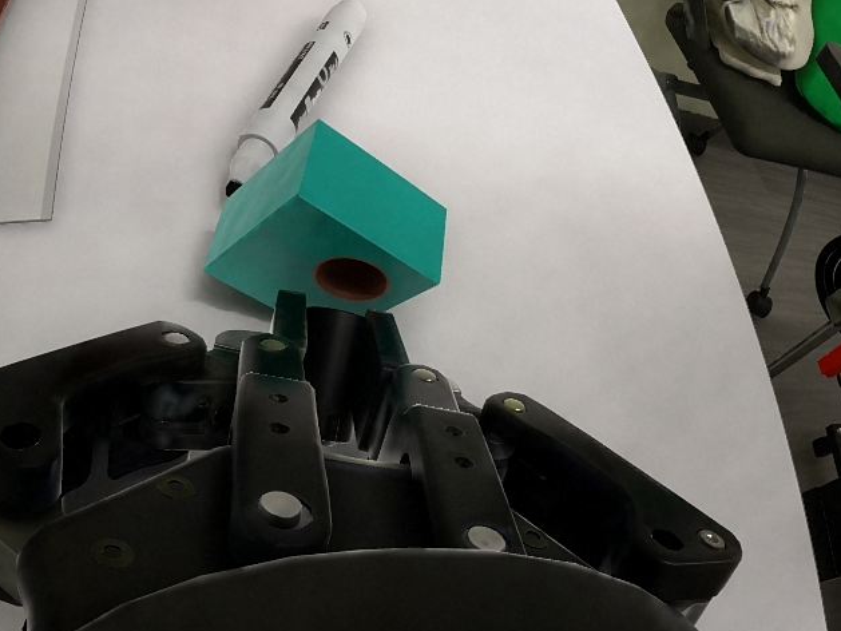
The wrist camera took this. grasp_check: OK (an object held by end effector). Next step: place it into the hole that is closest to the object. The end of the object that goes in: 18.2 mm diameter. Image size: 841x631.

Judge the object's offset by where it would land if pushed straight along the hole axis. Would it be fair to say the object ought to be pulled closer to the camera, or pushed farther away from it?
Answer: pulled

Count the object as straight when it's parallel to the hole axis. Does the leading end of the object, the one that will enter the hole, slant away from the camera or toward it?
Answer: toward

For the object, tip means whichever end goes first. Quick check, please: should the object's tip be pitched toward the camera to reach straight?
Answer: No

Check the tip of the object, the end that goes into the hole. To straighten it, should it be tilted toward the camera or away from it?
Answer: Away from it

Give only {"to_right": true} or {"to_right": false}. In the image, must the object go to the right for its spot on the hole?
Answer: {"to_right": true}
